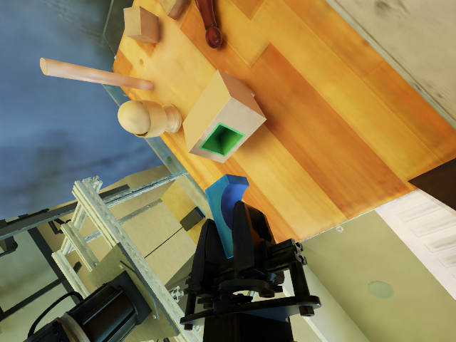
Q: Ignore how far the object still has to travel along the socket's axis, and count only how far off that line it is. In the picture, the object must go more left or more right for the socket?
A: More right
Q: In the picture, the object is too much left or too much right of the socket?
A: Too much left
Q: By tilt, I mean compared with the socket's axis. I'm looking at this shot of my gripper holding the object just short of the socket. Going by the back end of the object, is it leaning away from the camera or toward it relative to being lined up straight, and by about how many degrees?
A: Away from the camera, 9°
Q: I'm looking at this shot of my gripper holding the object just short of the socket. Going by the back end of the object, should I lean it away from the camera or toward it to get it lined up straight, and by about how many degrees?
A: Toward the camera, 9°
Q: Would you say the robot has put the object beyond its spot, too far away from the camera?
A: Yes
